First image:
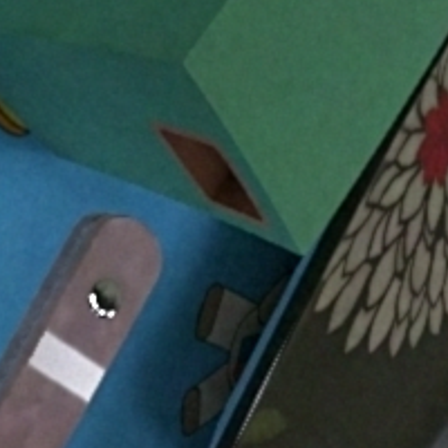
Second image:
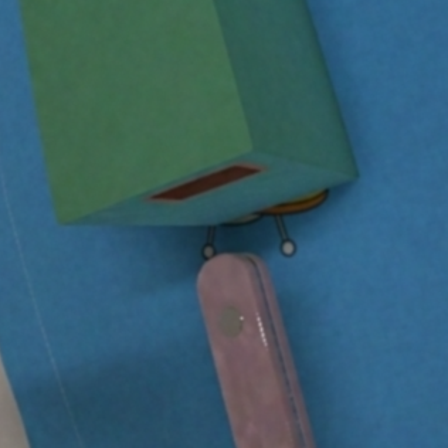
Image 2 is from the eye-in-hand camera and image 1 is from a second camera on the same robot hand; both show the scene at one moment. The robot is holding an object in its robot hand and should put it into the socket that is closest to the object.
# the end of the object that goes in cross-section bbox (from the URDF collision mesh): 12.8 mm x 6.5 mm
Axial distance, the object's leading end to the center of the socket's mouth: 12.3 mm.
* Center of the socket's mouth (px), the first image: (212, 175)
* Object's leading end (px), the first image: (132, 222)
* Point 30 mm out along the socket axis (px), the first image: (92, 344)
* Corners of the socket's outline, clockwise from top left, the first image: (155, 127), (217, 147), (265, 223), (209, 199)
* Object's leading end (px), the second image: (226, 255)
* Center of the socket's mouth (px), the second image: (205, 184)
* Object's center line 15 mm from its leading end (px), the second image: (247, 337)
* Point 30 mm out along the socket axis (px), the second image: (249, 355)
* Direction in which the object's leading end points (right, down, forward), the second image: [-0.25, -0.94, 0.23]
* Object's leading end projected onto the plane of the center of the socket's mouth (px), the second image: (209, 189)
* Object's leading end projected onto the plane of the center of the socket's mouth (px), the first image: (179, 156)
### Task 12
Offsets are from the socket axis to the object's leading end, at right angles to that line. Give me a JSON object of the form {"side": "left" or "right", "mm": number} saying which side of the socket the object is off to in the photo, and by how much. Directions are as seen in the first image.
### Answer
{"side": "left", "mm": 5.3}
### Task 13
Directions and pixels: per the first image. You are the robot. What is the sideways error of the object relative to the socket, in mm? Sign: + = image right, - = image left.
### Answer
-5.3 mm
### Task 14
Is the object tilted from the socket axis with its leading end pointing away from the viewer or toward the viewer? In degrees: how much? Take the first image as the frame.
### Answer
2 degrees away
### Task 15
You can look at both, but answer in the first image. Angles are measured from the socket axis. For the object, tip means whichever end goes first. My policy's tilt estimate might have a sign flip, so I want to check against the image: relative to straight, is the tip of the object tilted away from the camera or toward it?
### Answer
The tip is tilted away from the camera.
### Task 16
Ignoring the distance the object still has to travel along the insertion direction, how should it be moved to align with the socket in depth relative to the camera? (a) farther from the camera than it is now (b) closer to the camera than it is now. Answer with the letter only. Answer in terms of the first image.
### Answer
b
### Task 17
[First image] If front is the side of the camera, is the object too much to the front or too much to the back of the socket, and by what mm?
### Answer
Too much to the back, 1.8 mm.
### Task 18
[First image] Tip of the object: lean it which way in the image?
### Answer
Right
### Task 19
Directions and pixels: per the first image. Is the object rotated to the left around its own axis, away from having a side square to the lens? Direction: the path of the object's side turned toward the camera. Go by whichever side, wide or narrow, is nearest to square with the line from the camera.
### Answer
No
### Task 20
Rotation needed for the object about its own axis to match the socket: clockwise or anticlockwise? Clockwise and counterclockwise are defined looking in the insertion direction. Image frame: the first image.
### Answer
Clockwise
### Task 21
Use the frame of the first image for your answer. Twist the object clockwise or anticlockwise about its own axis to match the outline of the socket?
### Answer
Clockwise
